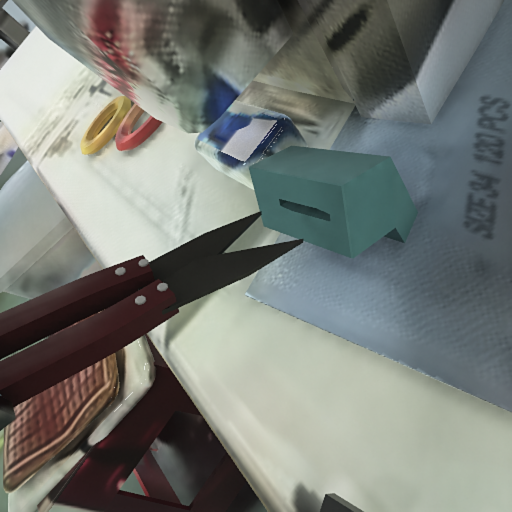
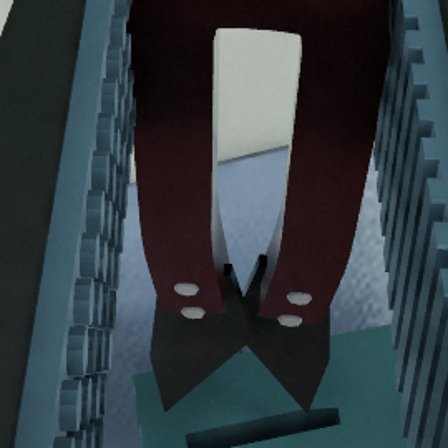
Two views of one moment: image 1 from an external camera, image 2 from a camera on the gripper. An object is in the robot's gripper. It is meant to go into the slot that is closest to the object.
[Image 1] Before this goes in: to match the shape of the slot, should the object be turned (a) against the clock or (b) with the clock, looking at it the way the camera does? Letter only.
a
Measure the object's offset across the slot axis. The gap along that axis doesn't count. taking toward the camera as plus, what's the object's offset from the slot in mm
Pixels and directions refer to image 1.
+4.1 mm
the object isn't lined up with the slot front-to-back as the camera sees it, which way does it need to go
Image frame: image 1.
back, away from the camera
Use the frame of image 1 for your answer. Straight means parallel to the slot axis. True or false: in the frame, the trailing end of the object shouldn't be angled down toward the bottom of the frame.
False
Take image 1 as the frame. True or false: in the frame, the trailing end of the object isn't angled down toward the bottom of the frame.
True
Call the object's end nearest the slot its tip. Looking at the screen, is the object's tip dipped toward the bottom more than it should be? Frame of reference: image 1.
Yes
